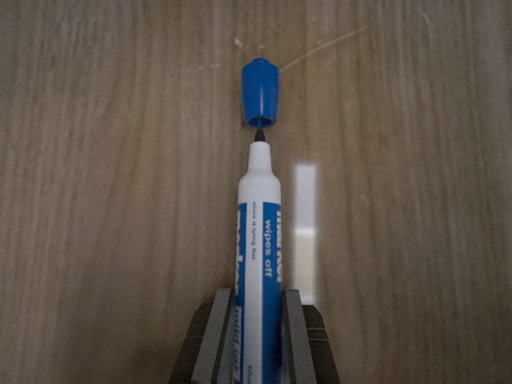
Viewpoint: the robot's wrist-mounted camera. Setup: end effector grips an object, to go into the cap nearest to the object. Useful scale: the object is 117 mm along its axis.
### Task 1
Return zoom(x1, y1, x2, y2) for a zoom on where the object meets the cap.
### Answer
zoom(220, 110, 320, 210)
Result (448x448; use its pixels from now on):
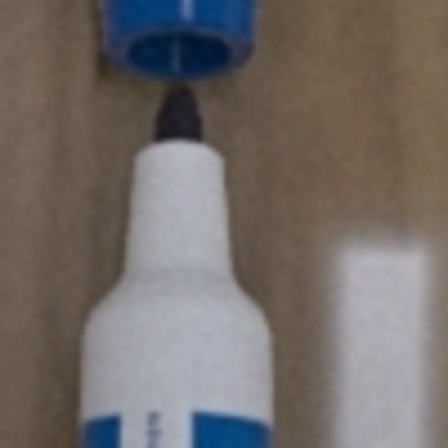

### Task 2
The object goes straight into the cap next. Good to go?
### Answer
No. Swing the object's back end 7 degrees further from the camera, pivoting on its leading end. Then push it straight in.

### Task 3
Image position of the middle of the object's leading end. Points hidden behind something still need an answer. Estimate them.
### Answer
(174, 82)

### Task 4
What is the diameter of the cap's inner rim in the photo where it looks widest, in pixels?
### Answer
105 px

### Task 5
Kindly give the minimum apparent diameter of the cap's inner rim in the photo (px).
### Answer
41 px

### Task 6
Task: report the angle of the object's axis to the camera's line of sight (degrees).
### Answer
62 degrees

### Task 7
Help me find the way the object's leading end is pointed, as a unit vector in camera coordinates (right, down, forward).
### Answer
[0.01, -0.97, 0.24]

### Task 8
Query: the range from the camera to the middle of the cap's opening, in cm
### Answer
12.0 cm

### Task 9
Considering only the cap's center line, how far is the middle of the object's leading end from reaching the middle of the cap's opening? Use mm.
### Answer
2 mm

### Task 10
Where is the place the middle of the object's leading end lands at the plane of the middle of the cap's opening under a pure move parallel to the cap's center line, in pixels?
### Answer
(174, 61)

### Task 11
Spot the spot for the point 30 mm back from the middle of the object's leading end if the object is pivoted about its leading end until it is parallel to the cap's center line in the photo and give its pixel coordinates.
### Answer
(172, 373)
